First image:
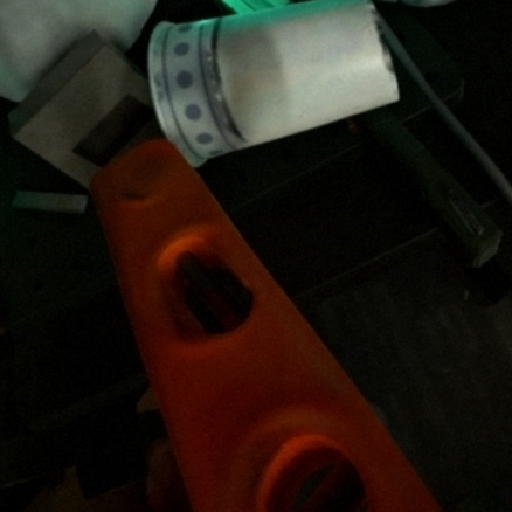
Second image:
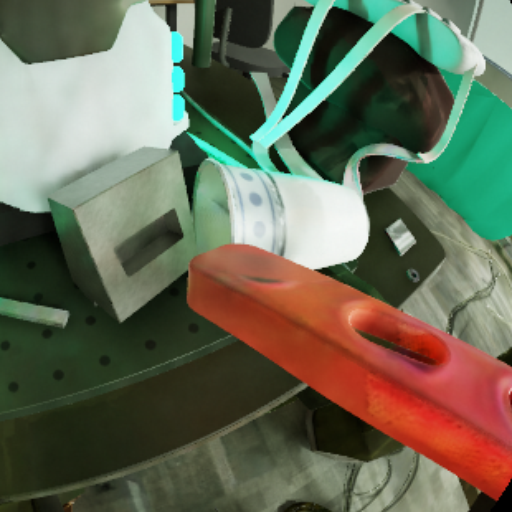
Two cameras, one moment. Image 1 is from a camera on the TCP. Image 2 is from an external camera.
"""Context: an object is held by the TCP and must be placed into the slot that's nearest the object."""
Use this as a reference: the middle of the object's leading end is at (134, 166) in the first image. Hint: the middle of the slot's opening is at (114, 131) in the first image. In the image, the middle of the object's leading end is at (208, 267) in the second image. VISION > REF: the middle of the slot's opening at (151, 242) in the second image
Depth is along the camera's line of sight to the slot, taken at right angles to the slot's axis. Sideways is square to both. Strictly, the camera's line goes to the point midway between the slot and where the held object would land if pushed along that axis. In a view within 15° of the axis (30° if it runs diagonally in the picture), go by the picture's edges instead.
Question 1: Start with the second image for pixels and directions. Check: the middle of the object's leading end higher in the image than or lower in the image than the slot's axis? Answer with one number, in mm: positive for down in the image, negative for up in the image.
-0.6

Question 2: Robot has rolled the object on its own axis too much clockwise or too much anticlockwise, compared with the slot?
clockwise

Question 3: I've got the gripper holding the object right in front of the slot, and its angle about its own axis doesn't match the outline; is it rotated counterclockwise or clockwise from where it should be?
It's rotated 19° clockwise from where it should be.
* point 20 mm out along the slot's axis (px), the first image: (125, 150)
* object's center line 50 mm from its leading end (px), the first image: (176, 244)
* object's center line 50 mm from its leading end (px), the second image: (320, 326)
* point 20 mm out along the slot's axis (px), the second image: (182, 256)
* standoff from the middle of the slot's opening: 34.9 mm
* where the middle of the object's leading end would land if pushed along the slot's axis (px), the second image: (152, 241)
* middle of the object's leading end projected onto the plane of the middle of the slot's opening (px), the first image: (115, 130)

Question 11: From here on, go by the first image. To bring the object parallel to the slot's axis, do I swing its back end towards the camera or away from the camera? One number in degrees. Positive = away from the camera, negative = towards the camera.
-1
